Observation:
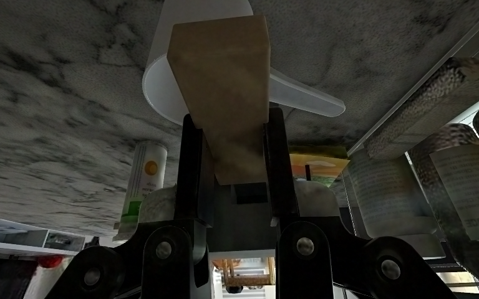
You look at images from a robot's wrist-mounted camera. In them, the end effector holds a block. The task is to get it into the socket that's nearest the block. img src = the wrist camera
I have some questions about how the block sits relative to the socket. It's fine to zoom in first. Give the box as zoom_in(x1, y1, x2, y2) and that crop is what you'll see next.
zoom_in(60, 0, 350, 290)
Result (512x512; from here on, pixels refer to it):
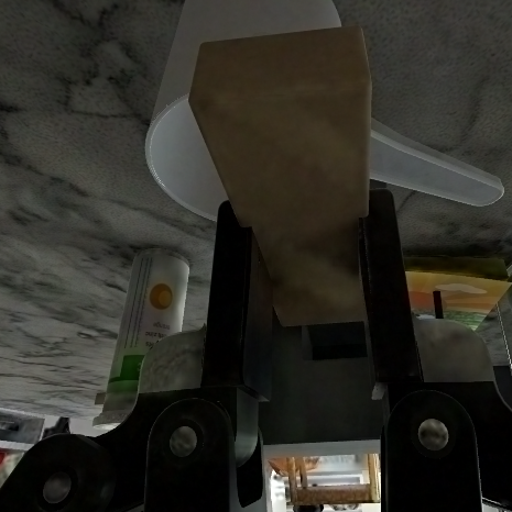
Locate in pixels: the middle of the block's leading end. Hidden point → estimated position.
[322, 302]
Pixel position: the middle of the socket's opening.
[344, 332]
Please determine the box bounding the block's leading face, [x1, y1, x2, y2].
[281, 278, 366, 327]
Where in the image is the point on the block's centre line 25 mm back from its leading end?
[314, 256]
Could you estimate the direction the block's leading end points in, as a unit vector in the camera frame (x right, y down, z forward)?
[0.09, 0.53, 0.84]
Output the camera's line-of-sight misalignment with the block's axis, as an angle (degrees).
27
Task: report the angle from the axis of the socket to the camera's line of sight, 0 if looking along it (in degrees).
19
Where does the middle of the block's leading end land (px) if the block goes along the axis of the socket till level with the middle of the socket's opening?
[324, 311]
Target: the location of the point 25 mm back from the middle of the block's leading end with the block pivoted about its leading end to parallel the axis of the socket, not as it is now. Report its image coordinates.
[315, 261]
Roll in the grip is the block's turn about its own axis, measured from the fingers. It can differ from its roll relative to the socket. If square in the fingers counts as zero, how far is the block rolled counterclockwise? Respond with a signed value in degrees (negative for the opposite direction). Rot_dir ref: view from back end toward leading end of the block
1
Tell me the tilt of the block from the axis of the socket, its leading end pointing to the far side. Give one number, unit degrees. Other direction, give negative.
-3
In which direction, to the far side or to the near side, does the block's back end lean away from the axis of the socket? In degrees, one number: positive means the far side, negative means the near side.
3
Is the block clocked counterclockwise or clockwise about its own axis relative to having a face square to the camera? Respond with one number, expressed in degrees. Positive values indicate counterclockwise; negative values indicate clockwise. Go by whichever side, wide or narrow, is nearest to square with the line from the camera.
-7
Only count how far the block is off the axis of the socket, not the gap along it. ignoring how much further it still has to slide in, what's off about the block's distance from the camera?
it's too far
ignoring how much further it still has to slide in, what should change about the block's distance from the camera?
make it closer
